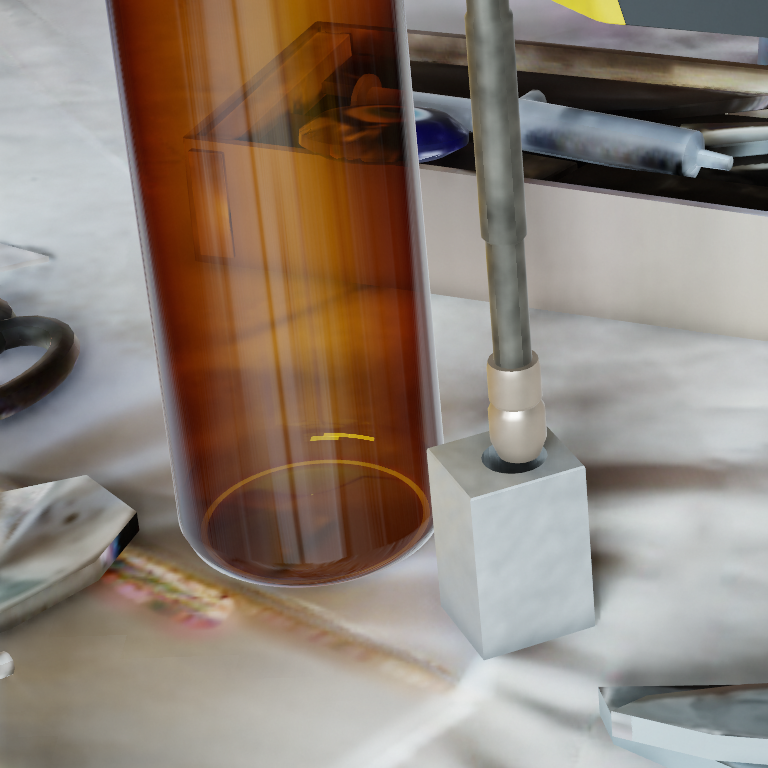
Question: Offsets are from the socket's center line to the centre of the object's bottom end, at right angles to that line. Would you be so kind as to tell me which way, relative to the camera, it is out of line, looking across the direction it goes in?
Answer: Toward the camera

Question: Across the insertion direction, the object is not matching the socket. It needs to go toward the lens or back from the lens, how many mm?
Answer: Back from the lens, 1.4 mm.

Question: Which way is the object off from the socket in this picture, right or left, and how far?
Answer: Right, 1.3 mm

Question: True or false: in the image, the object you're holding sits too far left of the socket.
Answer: False
